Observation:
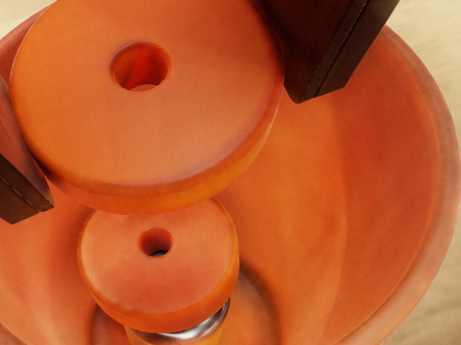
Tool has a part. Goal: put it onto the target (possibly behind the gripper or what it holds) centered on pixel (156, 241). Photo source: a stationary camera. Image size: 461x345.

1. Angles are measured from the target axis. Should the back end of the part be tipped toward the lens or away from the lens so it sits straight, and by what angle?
Away from the lens, 7.8°
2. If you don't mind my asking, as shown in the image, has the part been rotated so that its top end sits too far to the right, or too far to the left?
Its top end sits 4.6° too far to the left.
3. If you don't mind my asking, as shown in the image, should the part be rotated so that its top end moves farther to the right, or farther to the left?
Its top end should move 4.6° farther to the right.
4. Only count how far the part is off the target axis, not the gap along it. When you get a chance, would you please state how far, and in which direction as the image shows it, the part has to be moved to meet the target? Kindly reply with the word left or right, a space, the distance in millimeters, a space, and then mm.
left 0.8 mm
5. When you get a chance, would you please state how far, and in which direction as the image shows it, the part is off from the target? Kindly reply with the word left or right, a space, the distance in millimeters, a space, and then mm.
right 0.8 mm
